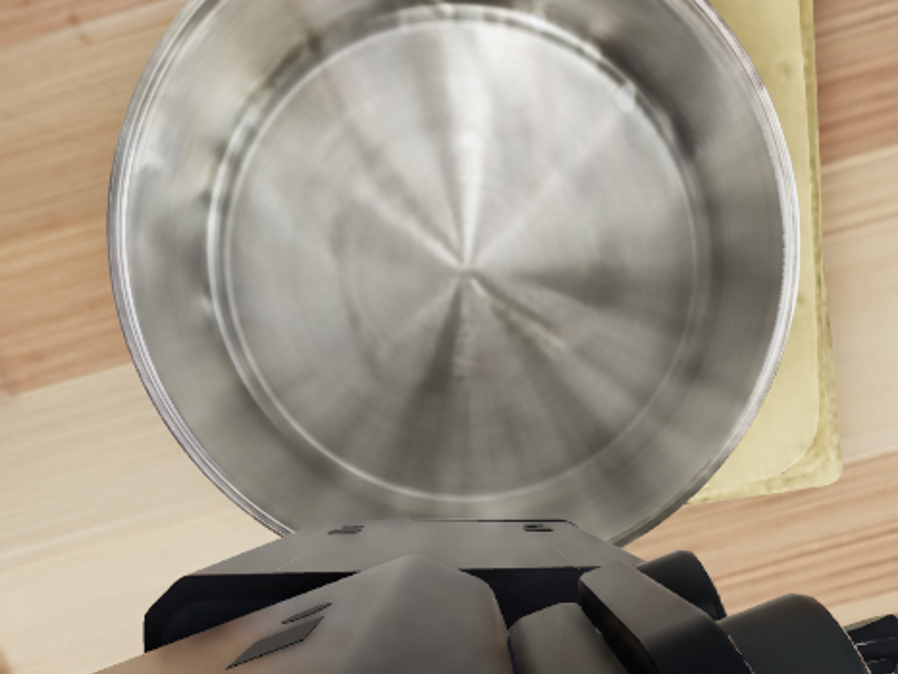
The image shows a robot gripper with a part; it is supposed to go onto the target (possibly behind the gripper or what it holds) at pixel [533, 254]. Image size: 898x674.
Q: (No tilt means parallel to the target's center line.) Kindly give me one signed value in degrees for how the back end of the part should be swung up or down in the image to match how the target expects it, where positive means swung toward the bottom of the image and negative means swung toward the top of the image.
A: +6°
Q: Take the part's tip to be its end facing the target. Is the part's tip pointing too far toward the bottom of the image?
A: Yes
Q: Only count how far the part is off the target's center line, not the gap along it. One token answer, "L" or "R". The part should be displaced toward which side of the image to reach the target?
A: R
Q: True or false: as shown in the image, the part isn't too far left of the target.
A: False
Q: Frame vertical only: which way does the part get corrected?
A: Toward the top
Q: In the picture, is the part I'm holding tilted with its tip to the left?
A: Yes
